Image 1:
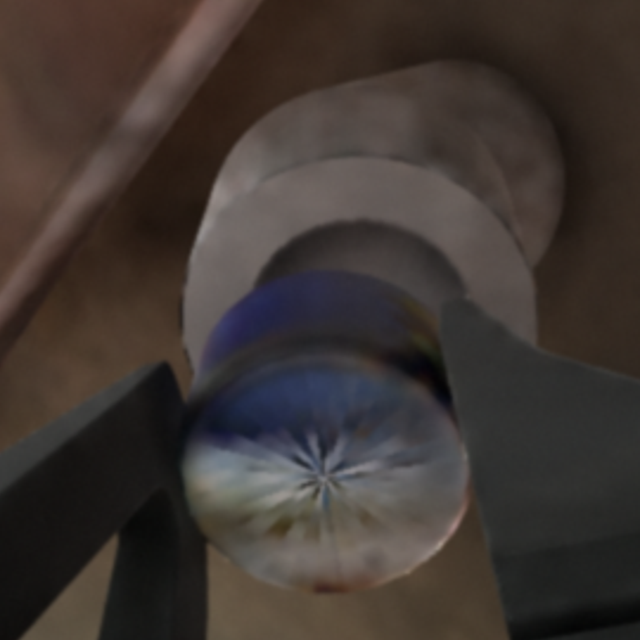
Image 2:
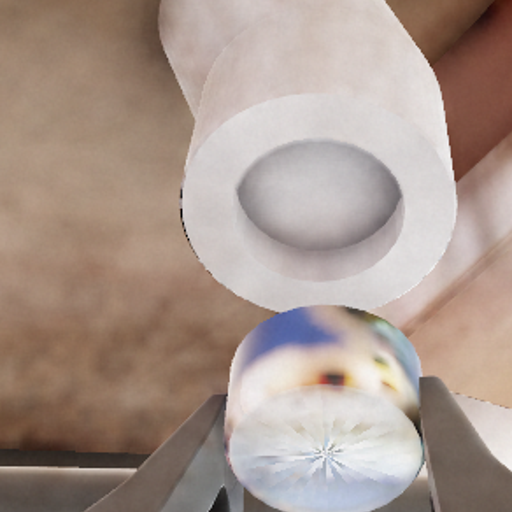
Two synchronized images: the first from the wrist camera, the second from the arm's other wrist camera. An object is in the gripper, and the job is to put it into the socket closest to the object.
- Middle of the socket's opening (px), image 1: (358, 324)
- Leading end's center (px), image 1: (330, 394)
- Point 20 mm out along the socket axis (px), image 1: (357, 397)
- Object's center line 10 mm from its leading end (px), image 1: (326, 442)
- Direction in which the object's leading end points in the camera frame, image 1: [0.02, -0.35, 0.94]
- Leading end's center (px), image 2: (326, 378)
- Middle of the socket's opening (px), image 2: (317, 213)
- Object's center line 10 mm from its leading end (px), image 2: (325, 424)
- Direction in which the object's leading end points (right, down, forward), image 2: [0.02, -0.56, 0.83]
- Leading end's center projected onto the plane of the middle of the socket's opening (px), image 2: (329, 250)
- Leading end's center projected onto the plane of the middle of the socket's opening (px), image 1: (337, 270)
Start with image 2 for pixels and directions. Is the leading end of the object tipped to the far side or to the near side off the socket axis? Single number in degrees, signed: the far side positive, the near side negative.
0
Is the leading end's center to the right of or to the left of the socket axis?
Right
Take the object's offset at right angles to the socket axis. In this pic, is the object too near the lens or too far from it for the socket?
Too far
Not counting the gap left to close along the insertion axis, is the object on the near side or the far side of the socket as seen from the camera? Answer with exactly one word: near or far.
far
